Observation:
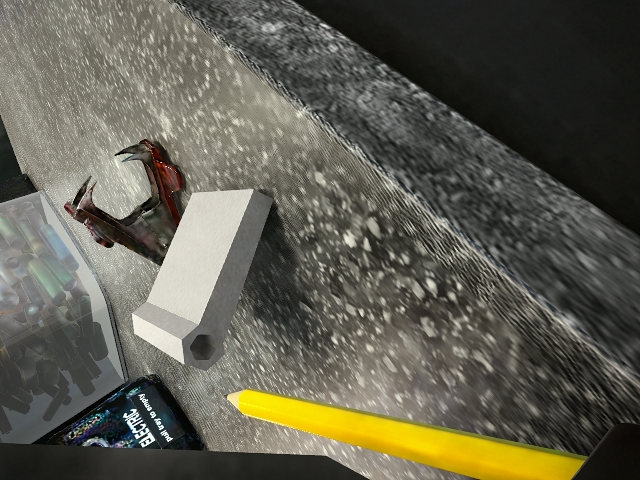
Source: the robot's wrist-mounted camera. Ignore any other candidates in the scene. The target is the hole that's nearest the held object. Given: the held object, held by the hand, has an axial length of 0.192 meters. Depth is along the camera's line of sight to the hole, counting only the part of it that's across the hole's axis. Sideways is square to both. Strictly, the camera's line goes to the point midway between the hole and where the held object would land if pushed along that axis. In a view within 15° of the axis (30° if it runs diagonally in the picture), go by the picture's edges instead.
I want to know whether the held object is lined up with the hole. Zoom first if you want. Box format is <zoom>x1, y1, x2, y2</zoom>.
<zoom>150, 300, 330, 480</zoom>
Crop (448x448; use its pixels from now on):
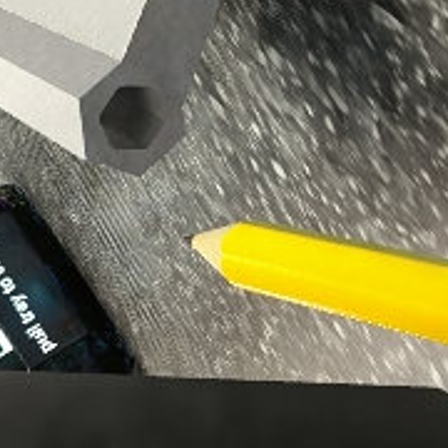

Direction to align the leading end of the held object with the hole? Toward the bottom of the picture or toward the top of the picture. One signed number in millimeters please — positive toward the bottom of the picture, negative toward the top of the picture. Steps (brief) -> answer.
Leading end at [184, 238], hole at [133, 117]
Gap along the axis ≈ 25.0 mm
Pushed straight in, it lands at [108, 189]
Its miss has a component of 73.9 px toward the bottom of the picture
Scale that way ≈ 8.18 px/mm
Offset = 73.9 / 8.18 = 9.0 mm
=> -9.0

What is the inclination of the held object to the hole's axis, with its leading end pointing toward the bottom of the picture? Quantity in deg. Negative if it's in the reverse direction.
9

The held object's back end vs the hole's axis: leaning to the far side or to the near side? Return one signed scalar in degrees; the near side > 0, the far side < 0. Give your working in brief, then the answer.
Leading end at [184, 238]
30 mm back along its center line: [336, 274]
If it were straight, that would be at [303, 315]
The difference has a component of 10.7 px to the far side
At about 8.74 px/mm, that's 10.7 / 8.74 = 1.2 mm
Its back end leans asin(1.2 / 30) = 2° that way, so its leading end points to the near side
=> -2
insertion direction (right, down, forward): [-0.51, -0.04, 0.86]
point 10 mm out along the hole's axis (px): [162, 132]
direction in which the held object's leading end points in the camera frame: [-0.61, 0.07, 0.79]
